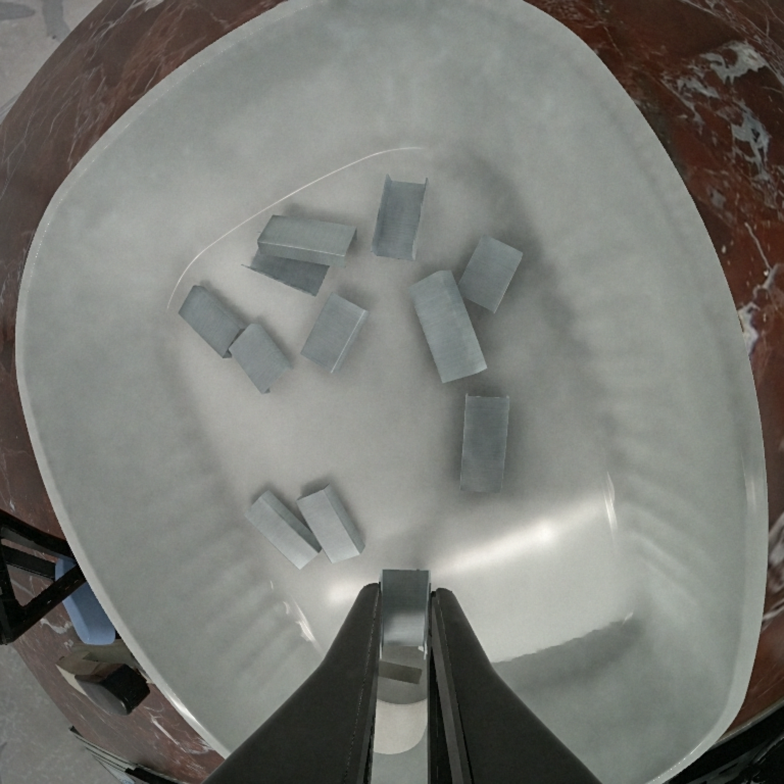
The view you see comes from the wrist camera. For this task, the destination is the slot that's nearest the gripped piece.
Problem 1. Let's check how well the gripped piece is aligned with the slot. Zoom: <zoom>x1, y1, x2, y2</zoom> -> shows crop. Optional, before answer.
<zoom>300, 520, 490, 710</zoom>
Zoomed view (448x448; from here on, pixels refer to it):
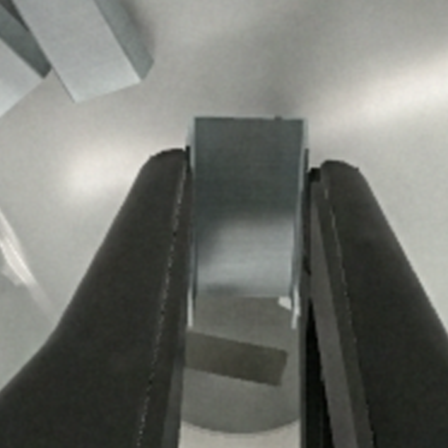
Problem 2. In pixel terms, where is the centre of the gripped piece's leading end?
x=242, y=311
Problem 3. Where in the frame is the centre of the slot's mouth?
x=232, y=358
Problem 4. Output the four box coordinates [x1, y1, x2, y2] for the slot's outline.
[173, 330, 288, 387]
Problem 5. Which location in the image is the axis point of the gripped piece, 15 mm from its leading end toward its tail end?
x=245, y=227
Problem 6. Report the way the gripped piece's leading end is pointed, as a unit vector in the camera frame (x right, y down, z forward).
[-0.01, 0.99, 0.15]
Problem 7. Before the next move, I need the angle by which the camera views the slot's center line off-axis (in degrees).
41
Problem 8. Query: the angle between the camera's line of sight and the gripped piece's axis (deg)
43
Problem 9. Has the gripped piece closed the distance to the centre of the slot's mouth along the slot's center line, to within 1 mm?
No
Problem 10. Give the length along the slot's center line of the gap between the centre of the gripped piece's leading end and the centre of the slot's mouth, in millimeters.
7.5
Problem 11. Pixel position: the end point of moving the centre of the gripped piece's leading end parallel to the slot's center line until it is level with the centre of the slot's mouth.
x=234, y=347
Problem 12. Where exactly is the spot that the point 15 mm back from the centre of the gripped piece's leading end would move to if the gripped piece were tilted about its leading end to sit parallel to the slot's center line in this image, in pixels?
x=259, y=227
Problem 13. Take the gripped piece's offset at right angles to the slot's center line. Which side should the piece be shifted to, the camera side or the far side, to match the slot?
The camera side, 2.1 mm.
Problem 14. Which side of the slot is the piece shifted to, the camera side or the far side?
The far side, 2.1 mm.
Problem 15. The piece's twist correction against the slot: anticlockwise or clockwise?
The twist correction is clockwise.
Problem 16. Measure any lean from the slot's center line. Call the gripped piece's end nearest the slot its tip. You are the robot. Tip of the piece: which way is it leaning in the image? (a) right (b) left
a
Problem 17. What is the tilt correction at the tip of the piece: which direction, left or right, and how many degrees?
Left, 6°
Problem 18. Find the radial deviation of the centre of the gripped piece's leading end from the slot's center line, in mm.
2.1
